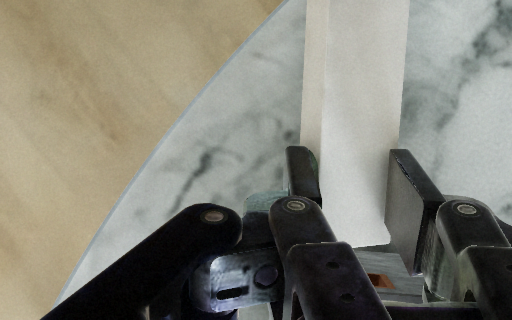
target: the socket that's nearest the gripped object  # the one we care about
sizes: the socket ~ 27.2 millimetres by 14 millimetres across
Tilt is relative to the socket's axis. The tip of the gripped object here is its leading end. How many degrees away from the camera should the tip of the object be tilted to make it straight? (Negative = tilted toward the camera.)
-6°
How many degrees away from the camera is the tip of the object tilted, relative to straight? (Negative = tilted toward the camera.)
6°
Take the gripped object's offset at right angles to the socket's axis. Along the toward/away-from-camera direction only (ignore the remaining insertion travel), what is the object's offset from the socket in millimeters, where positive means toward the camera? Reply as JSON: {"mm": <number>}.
{"mm": 7.0}
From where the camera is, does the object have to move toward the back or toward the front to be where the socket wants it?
back
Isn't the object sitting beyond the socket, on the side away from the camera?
No
